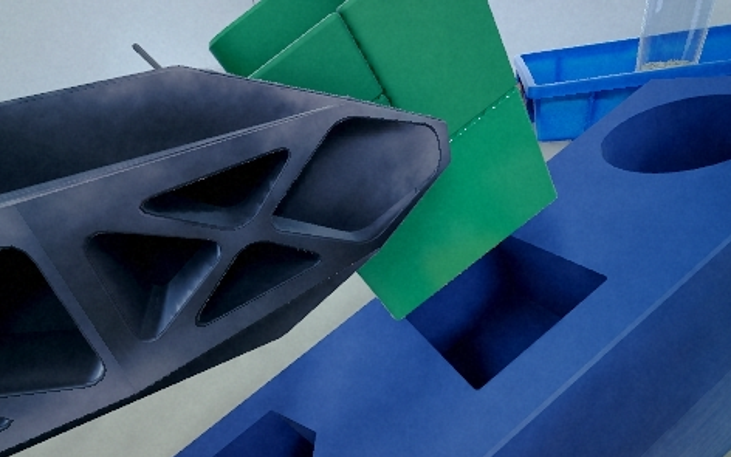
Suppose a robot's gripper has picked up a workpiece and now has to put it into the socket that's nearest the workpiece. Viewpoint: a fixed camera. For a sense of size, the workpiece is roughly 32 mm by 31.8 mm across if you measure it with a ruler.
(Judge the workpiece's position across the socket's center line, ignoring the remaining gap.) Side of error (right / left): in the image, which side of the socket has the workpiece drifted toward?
Left
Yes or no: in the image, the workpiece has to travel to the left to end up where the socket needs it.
No
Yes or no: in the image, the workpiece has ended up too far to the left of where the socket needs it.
Yes
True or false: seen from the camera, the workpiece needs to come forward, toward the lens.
False
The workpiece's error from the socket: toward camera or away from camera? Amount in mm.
Toward camera, 0.9 mm.
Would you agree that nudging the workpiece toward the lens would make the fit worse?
Yes
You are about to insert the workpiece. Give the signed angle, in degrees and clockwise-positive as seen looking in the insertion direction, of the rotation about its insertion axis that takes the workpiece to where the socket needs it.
-5°
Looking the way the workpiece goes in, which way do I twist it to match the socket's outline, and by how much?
Counterclockwise, 5°
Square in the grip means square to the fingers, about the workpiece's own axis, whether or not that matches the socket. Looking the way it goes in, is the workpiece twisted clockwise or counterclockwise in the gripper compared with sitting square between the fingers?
It's twisted clockwise in the gripper.
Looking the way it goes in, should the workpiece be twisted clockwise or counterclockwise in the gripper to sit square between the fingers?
It should be twisted counterclockwise in the gripper.
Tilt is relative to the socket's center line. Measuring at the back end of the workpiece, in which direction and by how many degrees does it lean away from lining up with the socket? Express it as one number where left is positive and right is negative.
+3°
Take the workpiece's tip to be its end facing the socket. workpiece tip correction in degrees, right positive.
-3
